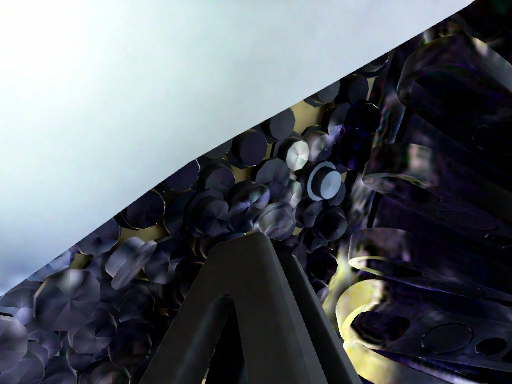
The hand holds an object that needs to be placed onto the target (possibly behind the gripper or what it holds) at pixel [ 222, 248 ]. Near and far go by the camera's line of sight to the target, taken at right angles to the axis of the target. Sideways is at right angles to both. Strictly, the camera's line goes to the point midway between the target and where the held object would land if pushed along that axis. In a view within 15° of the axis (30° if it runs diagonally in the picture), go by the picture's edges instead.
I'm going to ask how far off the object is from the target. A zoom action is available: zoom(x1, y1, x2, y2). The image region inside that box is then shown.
zoom(180, 210, 280, 310)
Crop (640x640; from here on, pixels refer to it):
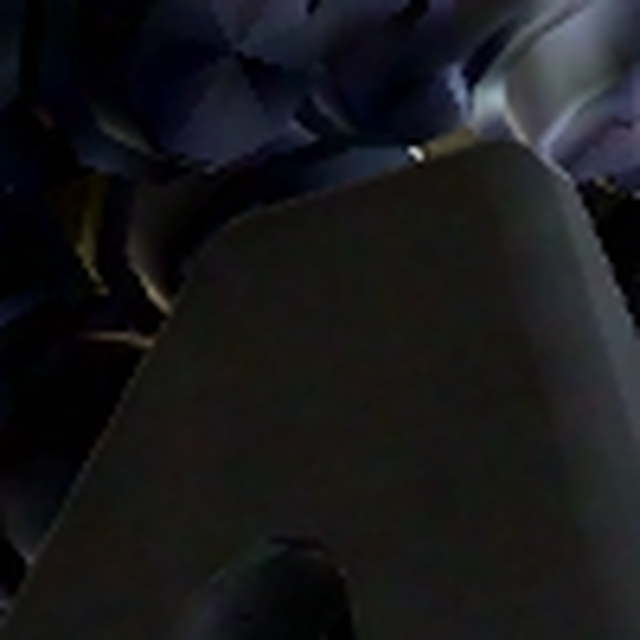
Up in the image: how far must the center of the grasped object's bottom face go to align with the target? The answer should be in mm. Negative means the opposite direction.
-0.2
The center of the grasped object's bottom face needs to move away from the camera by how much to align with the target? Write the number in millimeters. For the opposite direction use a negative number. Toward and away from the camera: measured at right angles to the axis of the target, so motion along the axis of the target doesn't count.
3.6
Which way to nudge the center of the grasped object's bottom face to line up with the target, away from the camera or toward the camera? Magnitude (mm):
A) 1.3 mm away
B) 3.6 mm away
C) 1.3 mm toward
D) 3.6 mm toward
B
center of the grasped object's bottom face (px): (316, 279)
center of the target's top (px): (270, 248)
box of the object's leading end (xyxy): [173, 133, 449, 422]
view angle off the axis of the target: 43°
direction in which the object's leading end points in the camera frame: [-0.58, -0.37, 0.73]
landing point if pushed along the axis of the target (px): (226, 204)
